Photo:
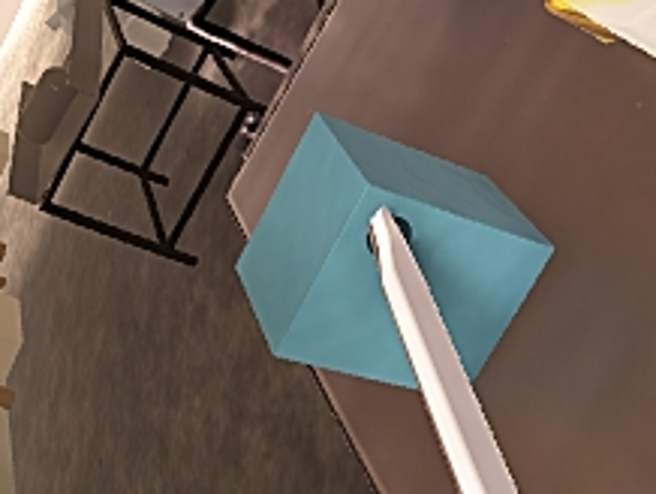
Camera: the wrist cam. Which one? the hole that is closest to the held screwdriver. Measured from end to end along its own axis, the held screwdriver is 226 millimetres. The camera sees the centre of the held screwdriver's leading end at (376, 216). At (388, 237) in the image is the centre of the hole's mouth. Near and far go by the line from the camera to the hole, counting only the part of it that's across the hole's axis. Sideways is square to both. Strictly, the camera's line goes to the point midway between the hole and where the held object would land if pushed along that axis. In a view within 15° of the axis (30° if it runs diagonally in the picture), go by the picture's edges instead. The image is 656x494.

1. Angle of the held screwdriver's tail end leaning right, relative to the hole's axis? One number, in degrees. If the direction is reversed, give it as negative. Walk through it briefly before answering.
Leading end at (376, 216)
50 mm back along its center line: (441, 391)
If it were straight, that would be at (482, 365)
The difference has a component of 48.7 px left
At about 6.33 px/mm, that's 48.7 / 6.33 = 7.7 mm
Its tail end leans asin(7.7 / 50) = 9° that way, so its leading end points right
Answer: -9

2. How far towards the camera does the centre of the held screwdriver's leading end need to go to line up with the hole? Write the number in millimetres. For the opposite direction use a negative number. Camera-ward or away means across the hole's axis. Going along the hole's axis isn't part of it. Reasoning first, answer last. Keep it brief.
Leading end at (376, 216), hole at (388, 237)
Gap along the axis ≈ 4.8 mm
Pushed straight in, it lands at (368, 205)
Its miss has a component of 37.9 px towards the camera
Scale that way ≈ 3.97 px/mm
Offset = 37.9 / 3.97 = 9.5 mm
Answer: -9.5

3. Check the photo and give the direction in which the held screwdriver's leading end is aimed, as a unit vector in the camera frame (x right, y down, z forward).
[-0.23, -0.43, 0.88]
